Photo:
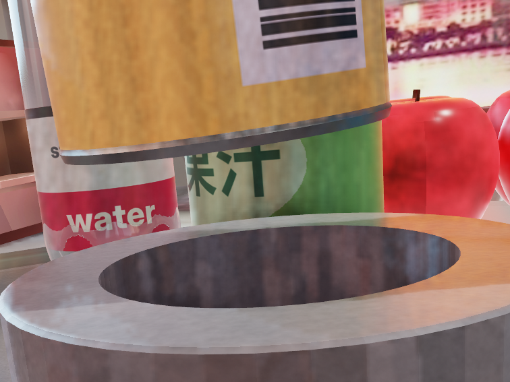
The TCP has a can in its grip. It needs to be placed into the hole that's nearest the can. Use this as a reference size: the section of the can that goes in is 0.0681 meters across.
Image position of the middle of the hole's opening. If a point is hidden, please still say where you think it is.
[273, 257]

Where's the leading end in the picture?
[224, 136]

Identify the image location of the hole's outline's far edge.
[267, 228]

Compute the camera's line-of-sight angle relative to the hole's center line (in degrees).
78°

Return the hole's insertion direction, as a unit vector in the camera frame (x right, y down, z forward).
[0.10, 0.96, 0.27]

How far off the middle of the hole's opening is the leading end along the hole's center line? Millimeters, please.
24.7 mm

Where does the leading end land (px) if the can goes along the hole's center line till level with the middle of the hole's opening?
[233, 252]

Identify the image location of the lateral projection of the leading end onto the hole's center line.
[265, 134]

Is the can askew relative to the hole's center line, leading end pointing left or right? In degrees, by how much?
right, 3°

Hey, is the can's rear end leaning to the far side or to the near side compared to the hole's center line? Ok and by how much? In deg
near side, 2°

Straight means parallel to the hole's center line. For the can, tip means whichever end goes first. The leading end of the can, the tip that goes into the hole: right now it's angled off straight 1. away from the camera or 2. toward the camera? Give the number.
1

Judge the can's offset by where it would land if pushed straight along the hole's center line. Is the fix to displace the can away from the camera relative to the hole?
No

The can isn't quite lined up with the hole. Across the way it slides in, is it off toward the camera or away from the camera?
away
